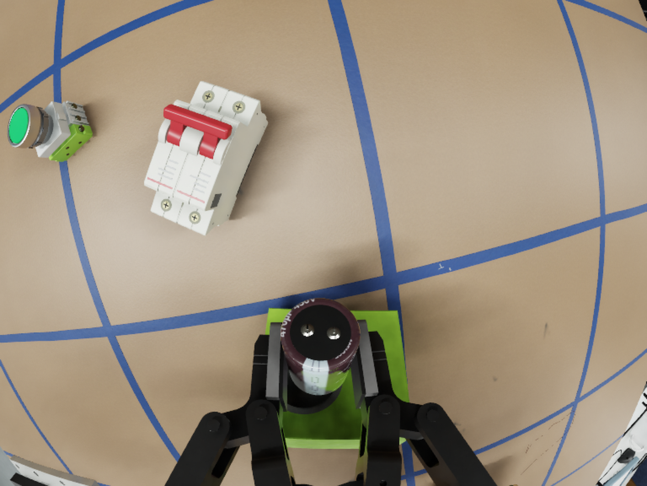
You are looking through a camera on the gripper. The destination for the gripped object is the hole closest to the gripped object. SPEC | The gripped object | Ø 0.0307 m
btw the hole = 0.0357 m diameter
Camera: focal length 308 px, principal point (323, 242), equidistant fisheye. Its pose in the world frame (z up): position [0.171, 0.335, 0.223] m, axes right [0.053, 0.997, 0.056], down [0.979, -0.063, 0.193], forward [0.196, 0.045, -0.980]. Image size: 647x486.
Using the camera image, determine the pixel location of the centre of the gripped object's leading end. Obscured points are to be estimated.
(318, 367)
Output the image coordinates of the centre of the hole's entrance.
(304, 377)
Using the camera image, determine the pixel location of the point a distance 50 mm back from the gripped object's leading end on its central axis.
(320, 332)
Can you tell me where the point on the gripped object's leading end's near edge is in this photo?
(319, 395)
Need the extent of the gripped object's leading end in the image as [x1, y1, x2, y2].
[289, 341, 347, 395]
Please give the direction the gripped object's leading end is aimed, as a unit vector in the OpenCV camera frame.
[-0.03, 0.63, 0.78]
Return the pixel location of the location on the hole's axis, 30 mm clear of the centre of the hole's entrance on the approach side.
(302, 355)
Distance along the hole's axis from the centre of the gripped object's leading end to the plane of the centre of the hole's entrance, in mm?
12 mm
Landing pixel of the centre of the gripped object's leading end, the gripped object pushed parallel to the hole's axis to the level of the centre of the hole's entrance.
(318, 375)
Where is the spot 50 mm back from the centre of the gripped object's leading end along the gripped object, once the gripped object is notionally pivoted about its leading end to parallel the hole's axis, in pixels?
(319, 318)
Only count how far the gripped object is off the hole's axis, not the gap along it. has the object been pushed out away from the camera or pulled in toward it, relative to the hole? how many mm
pushed out away from the camera, 1 mm
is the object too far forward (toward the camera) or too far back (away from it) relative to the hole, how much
too far back, 1 mm
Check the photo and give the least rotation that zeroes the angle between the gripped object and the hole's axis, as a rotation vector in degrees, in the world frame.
[0, -7, 0]
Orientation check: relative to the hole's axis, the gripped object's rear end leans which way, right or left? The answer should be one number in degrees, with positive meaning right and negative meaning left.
0
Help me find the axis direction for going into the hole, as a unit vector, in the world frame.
[0.84, -0.03, -0.55]
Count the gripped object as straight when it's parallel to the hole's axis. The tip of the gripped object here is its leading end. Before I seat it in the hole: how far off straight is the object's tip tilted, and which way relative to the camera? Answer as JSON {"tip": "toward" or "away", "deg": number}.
{"tip": "away", "deg": 7}
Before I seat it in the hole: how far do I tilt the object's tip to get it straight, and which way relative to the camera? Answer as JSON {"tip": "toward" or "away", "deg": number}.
{"tip": "toward", "deg": 7}
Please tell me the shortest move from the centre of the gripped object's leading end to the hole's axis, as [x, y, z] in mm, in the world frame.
[0.3, -7.9, 0.9]
